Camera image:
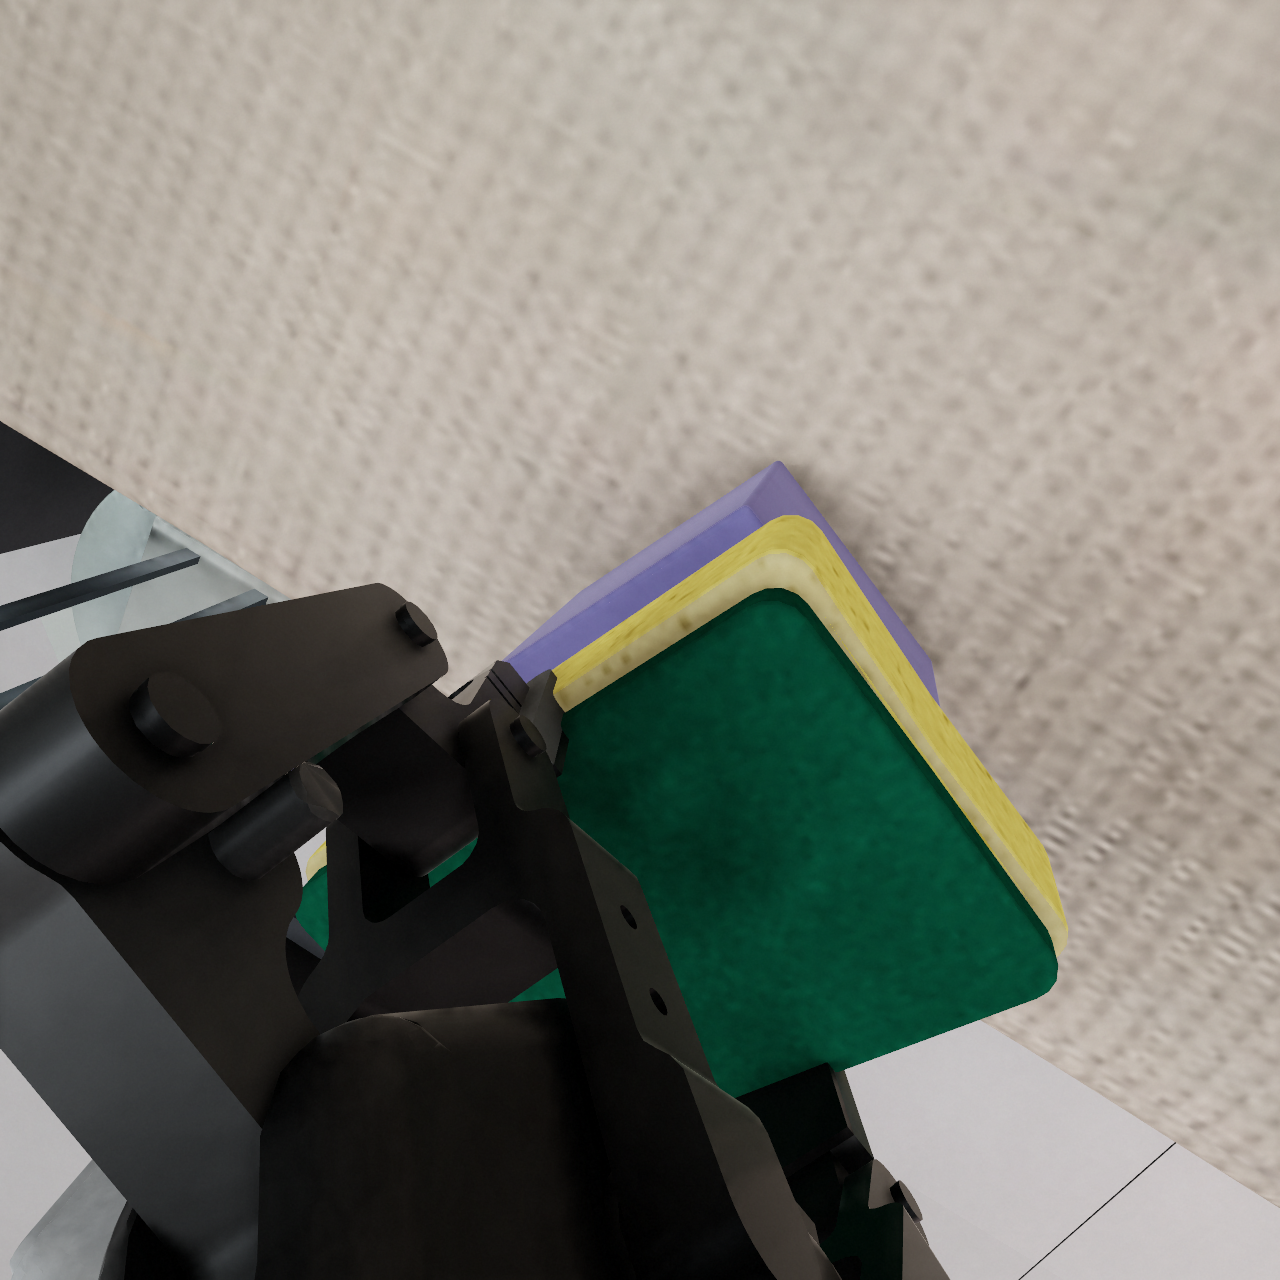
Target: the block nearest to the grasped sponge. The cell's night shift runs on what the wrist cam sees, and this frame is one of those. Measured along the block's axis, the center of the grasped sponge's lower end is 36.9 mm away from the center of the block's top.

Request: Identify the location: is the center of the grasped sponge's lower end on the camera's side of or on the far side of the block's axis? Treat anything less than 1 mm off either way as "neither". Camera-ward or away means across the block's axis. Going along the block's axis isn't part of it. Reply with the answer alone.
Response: Far side

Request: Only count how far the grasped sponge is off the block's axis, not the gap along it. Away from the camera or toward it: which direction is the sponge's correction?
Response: Toward the camera.

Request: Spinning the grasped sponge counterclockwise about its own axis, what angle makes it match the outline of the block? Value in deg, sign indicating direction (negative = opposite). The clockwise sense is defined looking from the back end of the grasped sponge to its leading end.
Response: -0.6

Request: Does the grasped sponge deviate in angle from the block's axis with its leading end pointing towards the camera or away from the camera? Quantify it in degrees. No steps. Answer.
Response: Towards, 4.4 degrees

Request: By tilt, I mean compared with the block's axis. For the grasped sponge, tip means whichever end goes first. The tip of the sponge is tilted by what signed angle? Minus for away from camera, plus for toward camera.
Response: +4.4°

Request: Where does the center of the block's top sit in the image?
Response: (709,727)

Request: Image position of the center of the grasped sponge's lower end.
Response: (674,829)

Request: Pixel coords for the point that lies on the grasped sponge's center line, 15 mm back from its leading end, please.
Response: (656,879)

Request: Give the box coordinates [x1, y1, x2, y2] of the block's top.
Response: [480, 489, 956, 929]

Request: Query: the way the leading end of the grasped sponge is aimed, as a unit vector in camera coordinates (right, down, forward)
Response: [0.22, -0.37, 0.90]

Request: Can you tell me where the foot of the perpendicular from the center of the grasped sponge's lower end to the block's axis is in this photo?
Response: (677,807)

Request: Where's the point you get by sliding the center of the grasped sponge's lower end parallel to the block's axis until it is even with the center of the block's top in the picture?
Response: (706,746)

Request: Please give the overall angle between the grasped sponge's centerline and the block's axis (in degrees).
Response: 4.5 degrees
